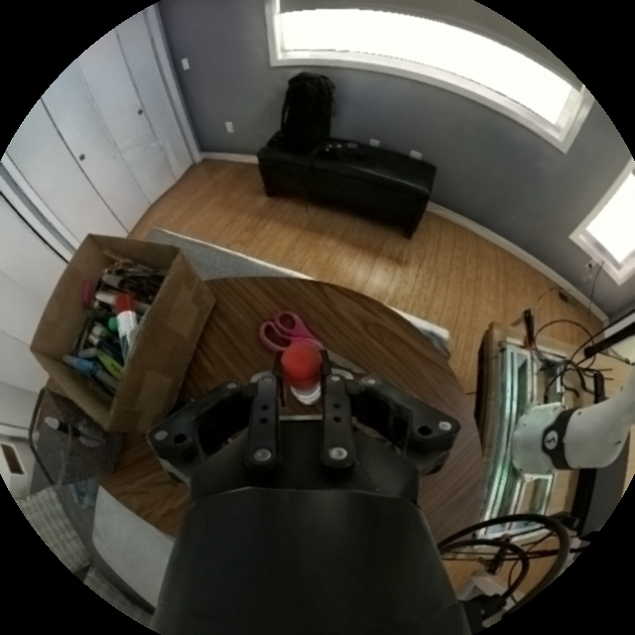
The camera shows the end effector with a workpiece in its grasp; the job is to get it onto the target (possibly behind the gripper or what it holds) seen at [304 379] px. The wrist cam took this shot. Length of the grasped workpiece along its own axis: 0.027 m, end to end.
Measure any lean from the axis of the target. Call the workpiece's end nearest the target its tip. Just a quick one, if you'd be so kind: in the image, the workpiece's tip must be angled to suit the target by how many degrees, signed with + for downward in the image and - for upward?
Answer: -6°

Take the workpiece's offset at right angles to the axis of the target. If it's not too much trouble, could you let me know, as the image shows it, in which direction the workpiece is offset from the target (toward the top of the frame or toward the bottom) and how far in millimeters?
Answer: Toward the top of the frame, 4.5 mm
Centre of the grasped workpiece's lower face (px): [303, 372]
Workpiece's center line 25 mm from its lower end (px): [301, 361]
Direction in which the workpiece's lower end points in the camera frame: [-0.02, 0.49, 0.87]
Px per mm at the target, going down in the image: 1.3
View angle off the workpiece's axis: 17°
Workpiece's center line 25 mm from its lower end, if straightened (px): [301, 364]
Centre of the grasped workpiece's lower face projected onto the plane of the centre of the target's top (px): [303, 374]
